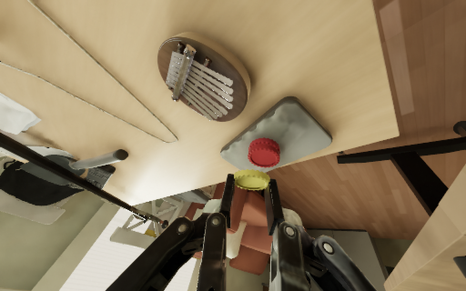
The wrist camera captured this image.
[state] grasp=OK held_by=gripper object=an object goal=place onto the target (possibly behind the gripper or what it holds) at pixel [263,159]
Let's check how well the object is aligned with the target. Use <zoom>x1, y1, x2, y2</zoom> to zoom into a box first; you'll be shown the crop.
<zoom>220, 110, 320, 210</zoom>
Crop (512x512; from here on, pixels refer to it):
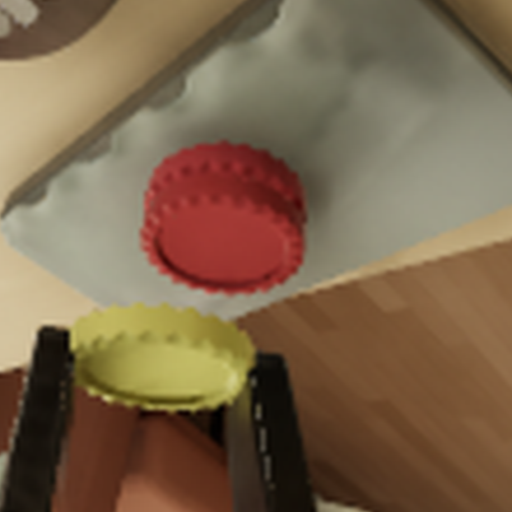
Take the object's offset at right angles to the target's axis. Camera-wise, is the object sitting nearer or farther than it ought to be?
nearer
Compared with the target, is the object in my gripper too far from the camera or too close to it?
It's too close to the camera.
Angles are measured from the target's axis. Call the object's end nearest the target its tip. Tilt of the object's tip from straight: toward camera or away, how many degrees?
Toward, 5°
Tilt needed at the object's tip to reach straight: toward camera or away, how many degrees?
Away, 5°
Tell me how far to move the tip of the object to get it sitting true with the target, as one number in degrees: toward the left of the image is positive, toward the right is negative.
-5°
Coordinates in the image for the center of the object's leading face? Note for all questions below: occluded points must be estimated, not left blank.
(158, 344)
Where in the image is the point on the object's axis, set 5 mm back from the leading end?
(156, 372)
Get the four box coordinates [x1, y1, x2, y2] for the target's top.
[140, 196, 304, 297]
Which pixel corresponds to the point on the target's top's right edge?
(304, 262)
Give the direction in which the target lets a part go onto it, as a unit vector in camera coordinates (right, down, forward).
[0.22, -0.73, 0.65]
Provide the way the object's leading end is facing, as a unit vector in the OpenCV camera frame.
[0.12, -0.79, 0.60]
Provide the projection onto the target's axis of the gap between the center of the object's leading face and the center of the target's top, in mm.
25.0
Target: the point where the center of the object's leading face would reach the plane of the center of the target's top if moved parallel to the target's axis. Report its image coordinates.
(174, 232)
